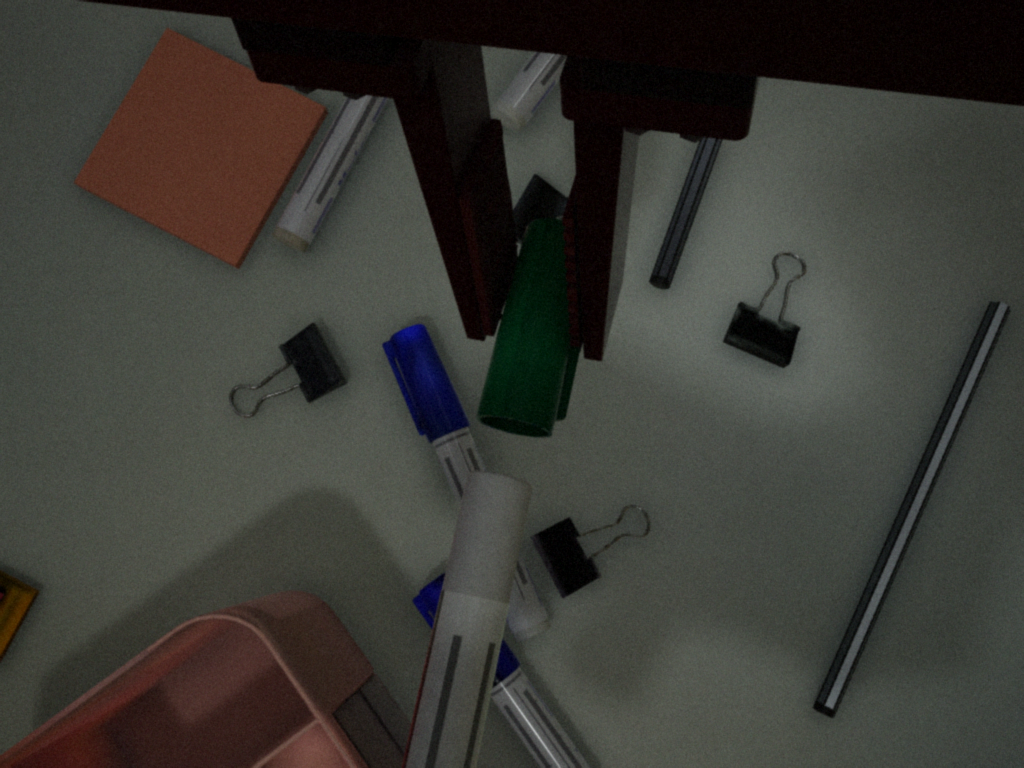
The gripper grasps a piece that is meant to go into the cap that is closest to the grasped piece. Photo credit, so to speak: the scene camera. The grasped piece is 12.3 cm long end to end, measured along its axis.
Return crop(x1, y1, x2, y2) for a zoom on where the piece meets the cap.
crop(310, 310, 690, 690)
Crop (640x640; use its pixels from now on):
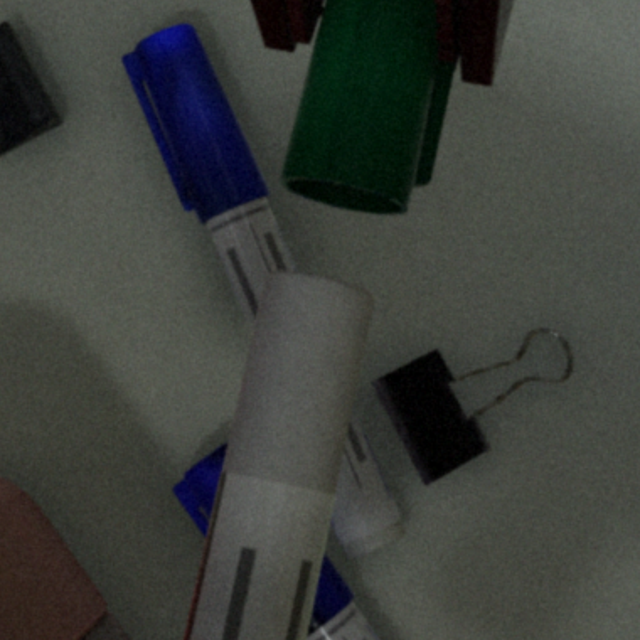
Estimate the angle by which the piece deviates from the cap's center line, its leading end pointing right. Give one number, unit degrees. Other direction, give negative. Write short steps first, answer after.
Leading end at (321, 282)
30 mm back along its center line: (266, 536)
If it were straight, that would be at (264, 535)
The difference has a component of 3.0 px right
At about 8.71 px/mm, that's 3.0 / 8.71 = 0.3 mm
Its tail end leans asin(0.3 / 30) = 1° that way, so its leading end points left
So: -1
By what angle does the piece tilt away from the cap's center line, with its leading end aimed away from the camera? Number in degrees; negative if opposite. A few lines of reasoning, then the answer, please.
If it were straight, the piece would be seen about 82° from end-on
It's seen about 82° from end-on
Its tail end leans 82 - 82 = 0°
So: 0
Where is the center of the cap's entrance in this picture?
(343, 196)
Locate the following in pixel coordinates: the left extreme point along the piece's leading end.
(266, 270)
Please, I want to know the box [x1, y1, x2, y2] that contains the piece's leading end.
[266, 268, 376, 296]
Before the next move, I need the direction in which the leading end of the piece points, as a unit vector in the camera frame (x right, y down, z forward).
[0.21, -0.95, 0.24]
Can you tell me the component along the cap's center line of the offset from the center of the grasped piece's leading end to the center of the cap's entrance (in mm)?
11.2 mm
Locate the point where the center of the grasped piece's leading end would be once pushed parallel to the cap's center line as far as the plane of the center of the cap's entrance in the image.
(341, 192)
